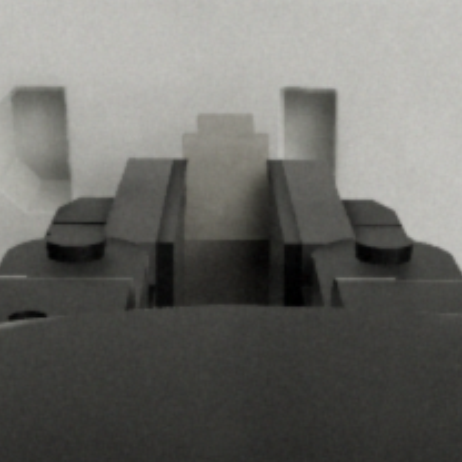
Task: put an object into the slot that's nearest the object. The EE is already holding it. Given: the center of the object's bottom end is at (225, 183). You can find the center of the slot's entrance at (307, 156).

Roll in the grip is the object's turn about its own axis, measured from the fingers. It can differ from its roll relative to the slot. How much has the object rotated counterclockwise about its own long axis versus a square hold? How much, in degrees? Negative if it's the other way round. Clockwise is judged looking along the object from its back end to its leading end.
1

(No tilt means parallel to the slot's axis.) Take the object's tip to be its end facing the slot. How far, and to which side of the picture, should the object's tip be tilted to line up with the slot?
6° to the right

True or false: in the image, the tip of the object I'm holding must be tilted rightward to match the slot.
True

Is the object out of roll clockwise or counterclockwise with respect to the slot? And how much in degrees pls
clockwise, 1°

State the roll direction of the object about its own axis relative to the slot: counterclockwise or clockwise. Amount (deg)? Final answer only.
clockwise, 1°

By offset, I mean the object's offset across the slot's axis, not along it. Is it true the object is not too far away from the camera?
Yes
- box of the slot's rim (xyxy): [278, 87, 337, 222]
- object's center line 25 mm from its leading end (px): (227, 277)
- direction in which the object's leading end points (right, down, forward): [-0.04, -0.43, 0.90]
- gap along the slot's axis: 15.6 mm
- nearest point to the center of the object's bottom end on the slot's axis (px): (302, 206)
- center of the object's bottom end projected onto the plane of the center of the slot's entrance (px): (236, 135)
